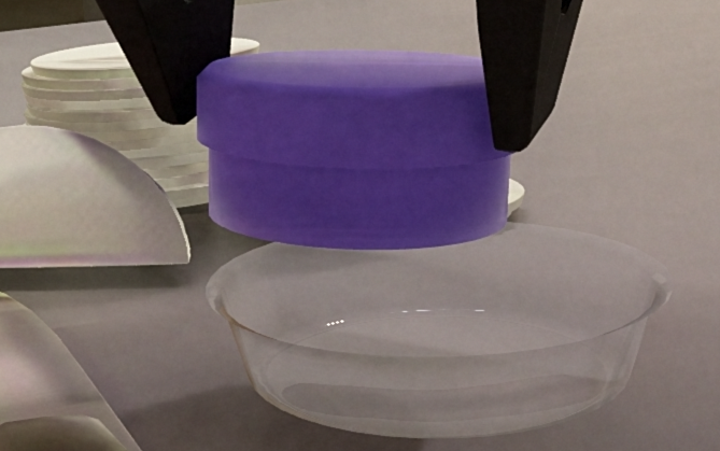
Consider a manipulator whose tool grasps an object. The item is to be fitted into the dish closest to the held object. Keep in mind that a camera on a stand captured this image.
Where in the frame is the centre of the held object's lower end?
[355, 212]
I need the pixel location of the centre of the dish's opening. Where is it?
[431, 279]
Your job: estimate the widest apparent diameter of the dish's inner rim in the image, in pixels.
438
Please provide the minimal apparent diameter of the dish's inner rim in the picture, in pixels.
128
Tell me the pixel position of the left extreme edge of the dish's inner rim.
[218, 284]
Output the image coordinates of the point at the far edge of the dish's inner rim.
[424, 224]
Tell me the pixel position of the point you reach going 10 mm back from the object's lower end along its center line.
[357, 135]
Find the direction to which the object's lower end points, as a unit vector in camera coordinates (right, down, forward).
[0.00, 0.97, 0.24]
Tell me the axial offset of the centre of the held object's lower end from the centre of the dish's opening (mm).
10.8
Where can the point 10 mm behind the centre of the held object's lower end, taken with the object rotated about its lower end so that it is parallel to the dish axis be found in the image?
[352, 135]
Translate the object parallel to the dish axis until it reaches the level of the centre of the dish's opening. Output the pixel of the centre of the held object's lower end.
[358, 293]
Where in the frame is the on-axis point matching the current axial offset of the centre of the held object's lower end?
[429, 200]
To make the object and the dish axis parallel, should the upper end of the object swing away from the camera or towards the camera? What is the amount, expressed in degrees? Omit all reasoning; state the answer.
1 degree towards
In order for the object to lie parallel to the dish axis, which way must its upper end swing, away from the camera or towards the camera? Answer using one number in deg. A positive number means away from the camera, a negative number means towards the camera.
-1
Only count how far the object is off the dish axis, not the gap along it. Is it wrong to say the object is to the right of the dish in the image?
Yes
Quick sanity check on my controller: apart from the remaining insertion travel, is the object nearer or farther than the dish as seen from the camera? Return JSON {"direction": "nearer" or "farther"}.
{"direction": "nearer"}
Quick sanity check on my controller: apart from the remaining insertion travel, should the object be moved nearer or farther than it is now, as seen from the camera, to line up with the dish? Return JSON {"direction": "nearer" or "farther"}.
{"direction": "farther"}
